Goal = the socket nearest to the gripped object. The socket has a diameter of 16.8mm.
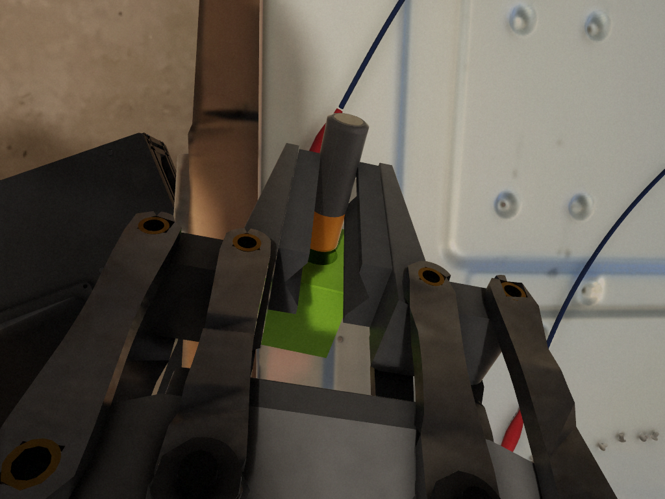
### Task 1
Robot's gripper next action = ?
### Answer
Swing the gripped object's rear end 3° right, pivoting on its leading end. Shift the gripped object 2.2 mm closer to the camera. Then guide it straight in.
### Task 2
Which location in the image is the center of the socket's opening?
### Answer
[316, 250]
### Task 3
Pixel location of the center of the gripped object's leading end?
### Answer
[318, 244]
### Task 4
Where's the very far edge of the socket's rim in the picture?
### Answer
[320, 239]
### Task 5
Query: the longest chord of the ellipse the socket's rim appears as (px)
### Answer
44 px
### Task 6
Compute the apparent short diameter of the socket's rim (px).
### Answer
25 px
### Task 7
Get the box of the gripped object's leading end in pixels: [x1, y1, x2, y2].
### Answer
[303, 235, 334, 254]
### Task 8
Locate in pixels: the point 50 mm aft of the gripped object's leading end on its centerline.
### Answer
[348, 120]
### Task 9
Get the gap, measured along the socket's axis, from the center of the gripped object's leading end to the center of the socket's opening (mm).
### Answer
1.7 mm
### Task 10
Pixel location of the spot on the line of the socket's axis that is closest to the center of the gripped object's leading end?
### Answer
[317, 247]
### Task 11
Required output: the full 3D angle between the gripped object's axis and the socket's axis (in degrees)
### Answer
3°
